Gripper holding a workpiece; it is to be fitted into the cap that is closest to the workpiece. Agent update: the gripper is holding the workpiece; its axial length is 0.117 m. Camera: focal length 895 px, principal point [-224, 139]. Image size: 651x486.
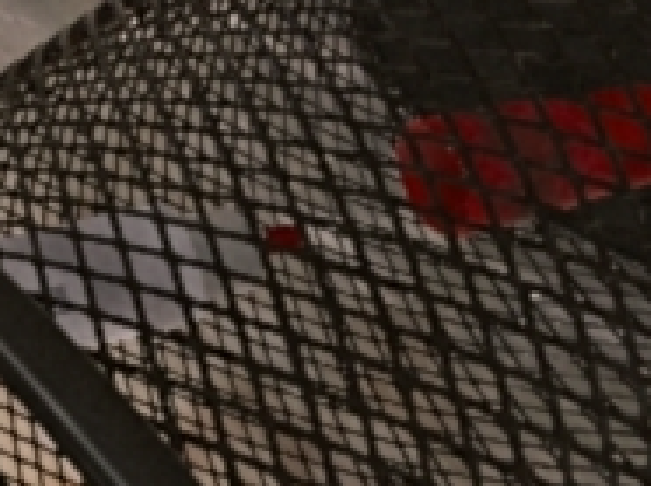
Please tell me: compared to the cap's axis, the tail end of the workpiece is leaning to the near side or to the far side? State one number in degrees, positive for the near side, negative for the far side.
7
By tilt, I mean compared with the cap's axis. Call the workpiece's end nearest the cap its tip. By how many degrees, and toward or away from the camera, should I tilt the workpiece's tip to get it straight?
7 degrees, toward the camera.
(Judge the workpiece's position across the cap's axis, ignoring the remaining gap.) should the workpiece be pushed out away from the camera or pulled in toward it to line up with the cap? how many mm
pushed out away from the camera, 4.4 mm
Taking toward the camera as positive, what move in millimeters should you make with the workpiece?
-4.4 mm
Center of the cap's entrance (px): [430, 180]
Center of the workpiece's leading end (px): [308, 232]
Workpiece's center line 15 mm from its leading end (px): [175, 262]
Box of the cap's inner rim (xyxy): [398, 126, 466, 234]
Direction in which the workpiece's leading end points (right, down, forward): [0.97, -0.23, -0.03]
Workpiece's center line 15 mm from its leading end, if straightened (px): [170, 262]
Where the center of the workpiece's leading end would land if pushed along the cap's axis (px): [460, 199]
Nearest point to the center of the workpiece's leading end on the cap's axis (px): [286, 211]
